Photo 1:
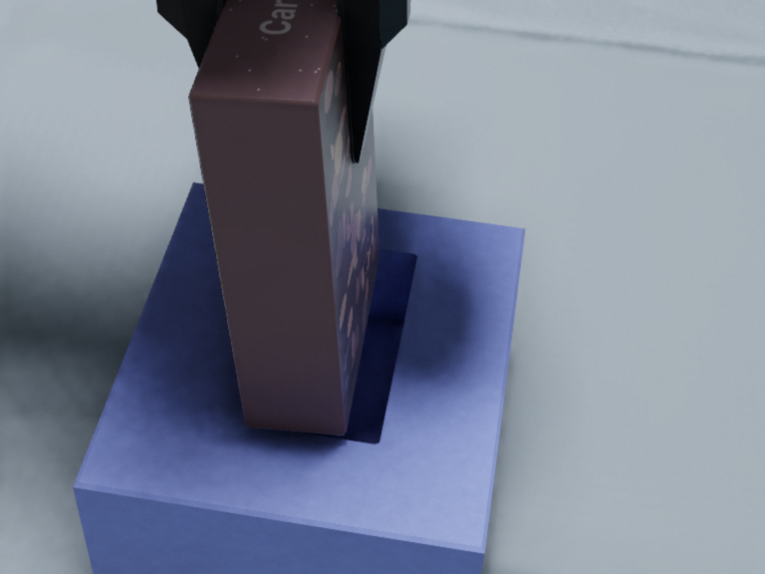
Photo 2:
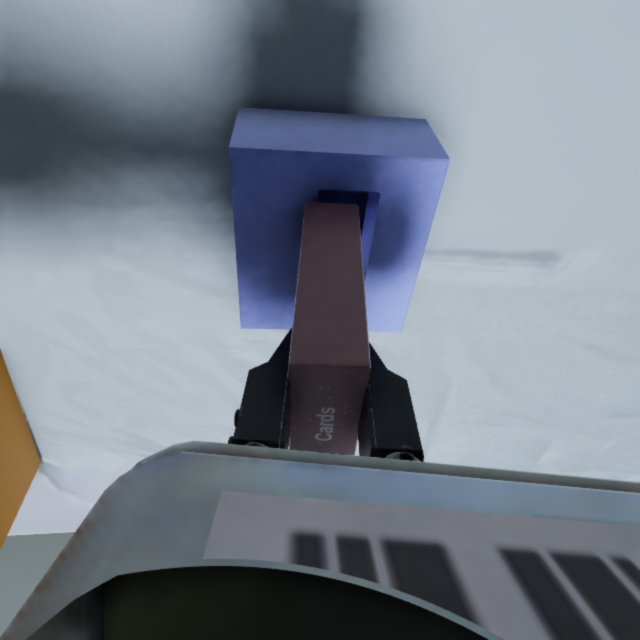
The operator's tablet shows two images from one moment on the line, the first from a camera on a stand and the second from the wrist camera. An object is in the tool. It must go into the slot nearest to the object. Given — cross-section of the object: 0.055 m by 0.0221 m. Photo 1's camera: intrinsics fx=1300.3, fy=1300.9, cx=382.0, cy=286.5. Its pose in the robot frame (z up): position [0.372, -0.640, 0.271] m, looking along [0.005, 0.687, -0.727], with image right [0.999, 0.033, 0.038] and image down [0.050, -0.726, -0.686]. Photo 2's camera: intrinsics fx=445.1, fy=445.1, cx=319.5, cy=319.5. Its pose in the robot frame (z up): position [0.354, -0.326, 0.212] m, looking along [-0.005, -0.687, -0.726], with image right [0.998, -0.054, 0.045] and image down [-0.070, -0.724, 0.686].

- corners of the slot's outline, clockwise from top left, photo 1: (315, 239), (417, 254), (379, 444), (261, 426)
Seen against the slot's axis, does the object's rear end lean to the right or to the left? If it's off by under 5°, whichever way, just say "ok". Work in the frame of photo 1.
ok
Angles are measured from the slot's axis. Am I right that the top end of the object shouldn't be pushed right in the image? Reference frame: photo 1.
No
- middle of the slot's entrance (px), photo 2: (342, 250)
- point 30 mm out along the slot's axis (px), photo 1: (347, 242)
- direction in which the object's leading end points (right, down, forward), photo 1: [0.03, 0.70, 0.72]
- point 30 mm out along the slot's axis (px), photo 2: (347, 293)
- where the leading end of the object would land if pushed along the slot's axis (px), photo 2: (328, 255)
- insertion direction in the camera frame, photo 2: [-0.04, -0.69, 0.73]
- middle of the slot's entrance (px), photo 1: (344, 335)
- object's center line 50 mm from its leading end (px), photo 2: (326, 335)
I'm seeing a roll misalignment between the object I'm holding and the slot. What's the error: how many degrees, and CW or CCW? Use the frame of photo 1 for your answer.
2° CCW
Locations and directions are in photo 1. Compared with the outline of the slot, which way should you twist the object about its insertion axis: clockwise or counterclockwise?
Twist it clockwise.
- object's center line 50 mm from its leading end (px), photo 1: (299, 171)
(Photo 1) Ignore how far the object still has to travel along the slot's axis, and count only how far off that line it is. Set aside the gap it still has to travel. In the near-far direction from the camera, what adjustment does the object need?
Move it farther from the camera.
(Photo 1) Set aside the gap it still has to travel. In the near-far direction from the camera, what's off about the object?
It's too near the camera.
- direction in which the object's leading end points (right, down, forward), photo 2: [0.03, -0.68, 0.73]
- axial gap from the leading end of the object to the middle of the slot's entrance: 1.3 mm
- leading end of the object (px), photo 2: (328, 257)
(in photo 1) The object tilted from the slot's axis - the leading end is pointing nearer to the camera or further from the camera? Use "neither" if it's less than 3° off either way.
neither
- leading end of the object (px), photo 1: (316, 337)
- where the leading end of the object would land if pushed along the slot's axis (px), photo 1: (316, 341)
